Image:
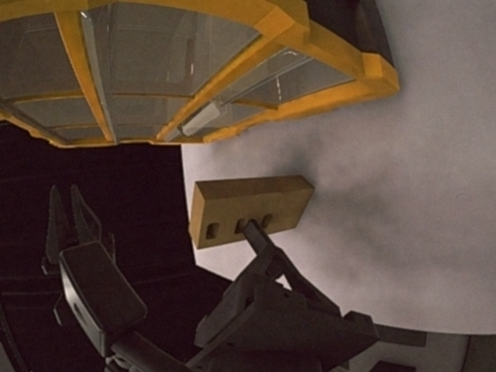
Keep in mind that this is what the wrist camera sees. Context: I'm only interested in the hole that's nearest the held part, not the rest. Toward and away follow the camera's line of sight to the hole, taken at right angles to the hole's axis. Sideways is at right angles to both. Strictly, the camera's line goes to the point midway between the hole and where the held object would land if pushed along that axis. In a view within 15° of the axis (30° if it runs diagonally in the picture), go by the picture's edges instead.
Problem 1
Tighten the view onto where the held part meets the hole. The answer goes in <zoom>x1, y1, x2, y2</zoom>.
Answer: <zoom>210, 210, 310, 310</zoom>
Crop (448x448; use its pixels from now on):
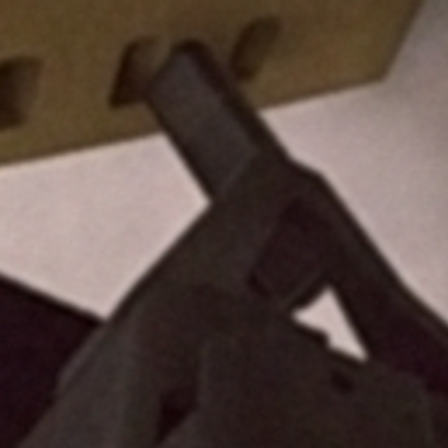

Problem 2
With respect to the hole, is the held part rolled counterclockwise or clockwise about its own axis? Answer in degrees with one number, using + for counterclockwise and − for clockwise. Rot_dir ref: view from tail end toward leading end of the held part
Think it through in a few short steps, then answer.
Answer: Across its leading end, its midline runs from [146, 98] to [197, 36]
Matched to the hole, that would run from [161, 97] to [182, 35]
So it's rolled about 26° clockwise
So: -26

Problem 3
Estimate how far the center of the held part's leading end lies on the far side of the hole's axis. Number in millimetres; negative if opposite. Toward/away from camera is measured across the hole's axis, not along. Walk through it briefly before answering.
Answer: Leading end at [171, 67], hole at [138, 73]
Gap along the axis ≈ 0.2 mm
Pushed straight in, it lands at [171, 66]
Its miss has a component of 12.7 px away from the camera
Scale that way ≈ 2.77 px/mm
Offset = 12.7 / 2.77 = 4.6 mm
So: 4.6

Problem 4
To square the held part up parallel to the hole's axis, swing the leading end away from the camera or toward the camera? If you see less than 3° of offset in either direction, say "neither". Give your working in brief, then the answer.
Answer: If it were straight, the held part would be seen about 55° from end-on
It's seen about 55° from end-on
Its tail end leans 55 - 55 = 0°
So: neither
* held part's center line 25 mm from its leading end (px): [231, 153]
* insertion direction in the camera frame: [-0.46, -0.57, 0.68]
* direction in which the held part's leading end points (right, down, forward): [-0.46, -0.57, 0.68]
